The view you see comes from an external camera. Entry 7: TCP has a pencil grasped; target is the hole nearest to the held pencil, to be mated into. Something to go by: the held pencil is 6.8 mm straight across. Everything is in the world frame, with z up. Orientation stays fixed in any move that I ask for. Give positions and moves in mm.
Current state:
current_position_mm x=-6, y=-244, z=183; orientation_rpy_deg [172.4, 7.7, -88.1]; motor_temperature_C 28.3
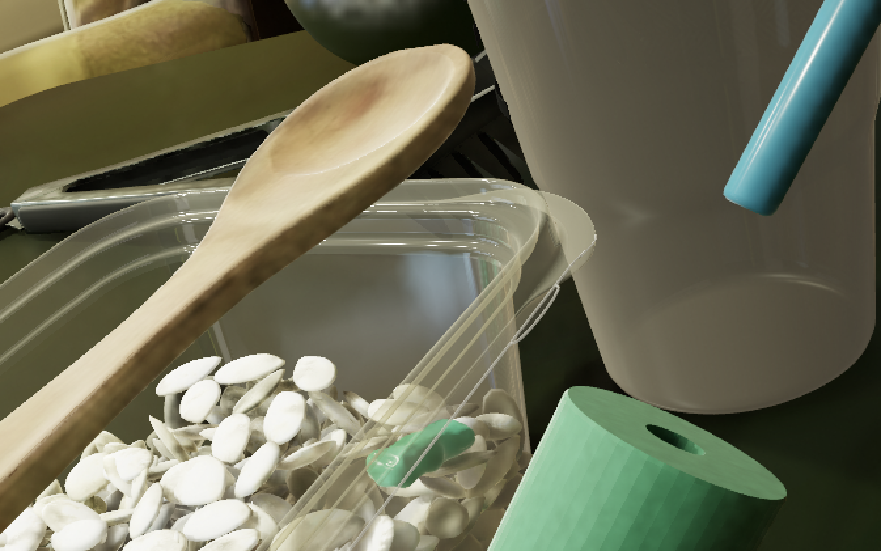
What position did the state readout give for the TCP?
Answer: x=-6, y=-244, z=183
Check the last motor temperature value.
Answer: 28.3 C
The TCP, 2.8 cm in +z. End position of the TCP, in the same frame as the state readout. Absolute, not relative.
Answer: x=-6, y=-244, z=211
